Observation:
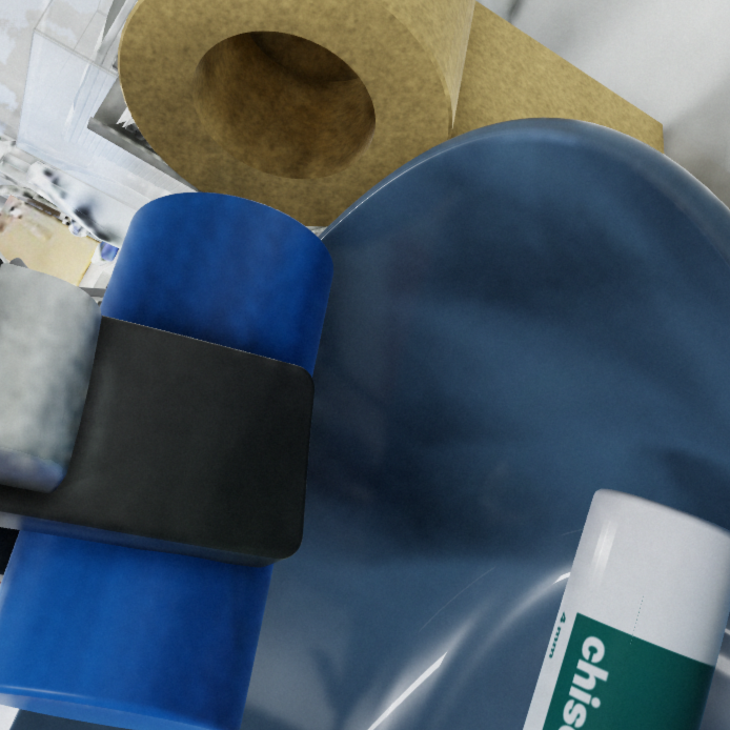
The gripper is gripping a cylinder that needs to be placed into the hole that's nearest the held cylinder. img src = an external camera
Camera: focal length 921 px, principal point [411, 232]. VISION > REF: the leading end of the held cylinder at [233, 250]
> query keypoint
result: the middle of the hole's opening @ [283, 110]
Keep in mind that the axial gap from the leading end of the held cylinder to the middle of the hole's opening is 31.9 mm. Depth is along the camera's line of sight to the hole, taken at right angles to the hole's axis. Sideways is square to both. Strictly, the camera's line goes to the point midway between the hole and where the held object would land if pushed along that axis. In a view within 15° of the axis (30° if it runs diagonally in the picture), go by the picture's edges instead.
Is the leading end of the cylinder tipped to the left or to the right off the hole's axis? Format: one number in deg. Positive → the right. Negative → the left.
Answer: -4
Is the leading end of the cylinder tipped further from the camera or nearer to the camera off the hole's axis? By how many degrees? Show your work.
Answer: If it were straight, the cylinder would be seen about 51° from end-on
It's seen about 60° from end-on
Its tail end leans 60 - 51 = 9° further from the camera, so its leading end points nearer to the camera
Final answer: 9° nearer
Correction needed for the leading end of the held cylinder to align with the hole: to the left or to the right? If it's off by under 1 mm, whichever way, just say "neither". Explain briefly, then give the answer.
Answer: Leading end at [233, 250], hole at [283, 110]
Gap along the axis ≈ 31.9 mm
Pushed straight in, it lands at [286, 111]
Its miss has a component of 2.8 px to the right
Scale that way ≈ 6.04 px/mm
Offset = 2.8 / 6.04 = 0.5 mm
Final answer: neither
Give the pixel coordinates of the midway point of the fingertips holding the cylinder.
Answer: [236, 494]
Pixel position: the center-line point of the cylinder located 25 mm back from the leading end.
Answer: [188, 412]
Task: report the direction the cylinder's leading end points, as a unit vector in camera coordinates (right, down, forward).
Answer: [0.13, -0.83, 0.55]
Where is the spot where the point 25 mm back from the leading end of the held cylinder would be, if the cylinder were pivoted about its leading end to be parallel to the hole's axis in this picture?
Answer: [178, 395]
